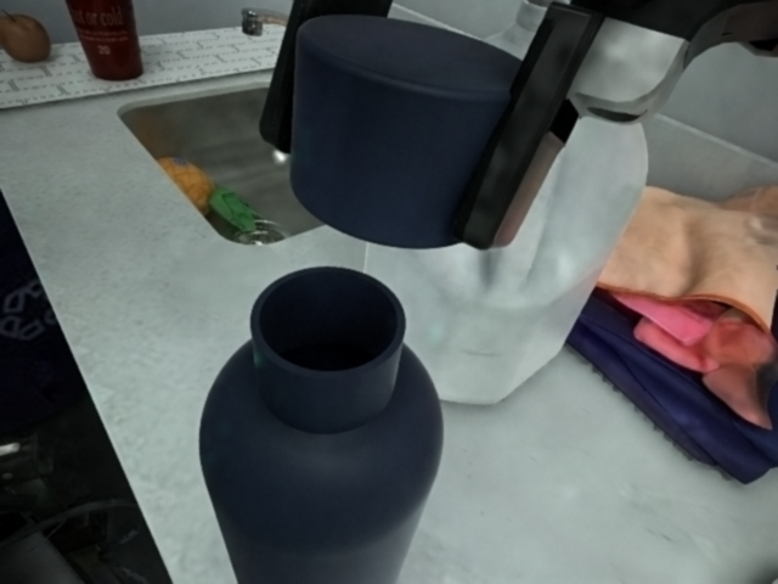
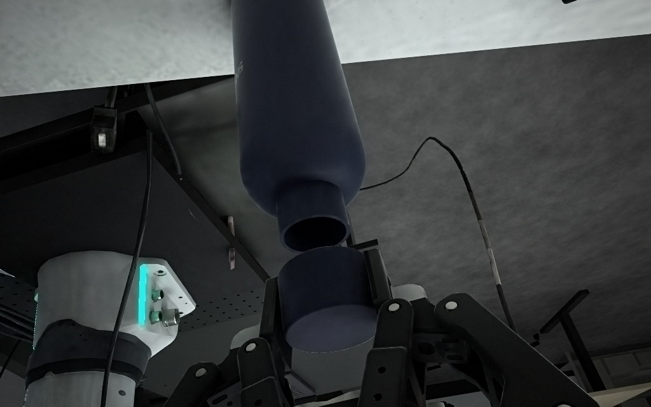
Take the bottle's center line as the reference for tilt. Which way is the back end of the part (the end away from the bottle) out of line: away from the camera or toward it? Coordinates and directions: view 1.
Away from the camera

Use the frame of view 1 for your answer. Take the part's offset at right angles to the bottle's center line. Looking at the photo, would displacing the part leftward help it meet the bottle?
Yes

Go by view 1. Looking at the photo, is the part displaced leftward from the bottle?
No

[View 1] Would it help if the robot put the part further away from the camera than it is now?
No

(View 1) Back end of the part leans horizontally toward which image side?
Right

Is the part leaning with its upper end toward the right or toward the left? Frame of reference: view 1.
Its upper end is leaning toward the right.

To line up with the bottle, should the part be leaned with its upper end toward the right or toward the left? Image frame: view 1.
Its upper end should be leaned toward the left.
